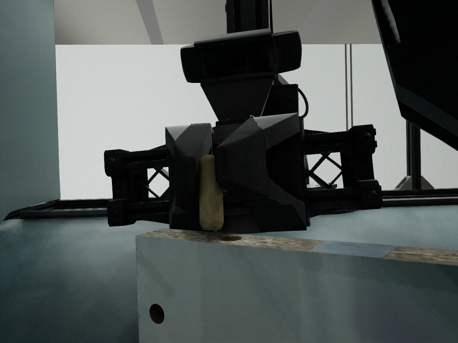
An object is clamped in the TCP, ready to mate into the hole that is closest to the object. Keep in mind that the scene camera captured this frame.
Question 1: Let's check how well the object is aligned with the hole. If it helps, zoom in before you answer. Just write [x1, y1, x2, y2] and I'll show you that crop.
[120, 120, 260, 260]
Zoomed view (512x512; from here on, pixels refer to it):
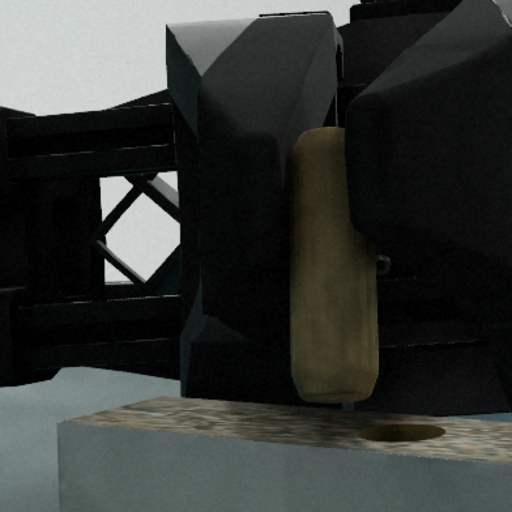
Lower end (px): (335, 399)
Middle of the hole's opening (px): (401, 433)
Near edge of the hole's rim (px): (402, 443)
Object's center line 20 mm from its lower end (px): (331, 184)
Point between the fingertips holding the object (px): (321, 143)
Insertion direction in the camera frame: [0.02, 1.00, 0.02]
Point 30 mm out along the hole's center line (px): (393, 100)
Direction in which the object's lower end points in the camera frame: [0.04, 0.94, -0.33]
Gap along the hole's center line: 4 mm
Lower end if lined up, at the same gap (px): (400, 391)
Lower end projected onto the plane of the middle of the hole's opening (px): (336, 442)
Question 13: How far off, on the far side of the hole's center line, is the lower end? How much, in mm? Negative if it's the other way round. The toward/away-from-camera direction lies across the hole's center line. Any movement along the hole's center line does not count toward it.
-3
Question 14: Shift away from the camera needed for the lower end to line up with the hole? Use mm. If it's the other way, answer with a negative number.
3
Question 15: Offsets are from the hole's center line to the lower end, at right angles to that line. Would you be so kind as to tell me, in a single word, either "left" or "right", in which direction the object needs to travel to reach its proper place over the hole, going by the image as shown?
right
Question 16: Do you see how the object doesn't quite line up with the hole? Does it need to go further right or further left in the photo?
It needs to go further right.
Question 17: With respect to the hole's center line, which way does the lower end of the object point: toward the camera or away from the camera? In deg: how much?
Toward, 20 degrees
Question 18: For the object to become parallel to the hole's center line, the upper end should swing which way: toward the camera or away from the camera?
Toward
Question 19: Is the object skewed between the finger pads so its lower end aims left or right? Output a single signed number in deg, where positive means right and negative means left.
0
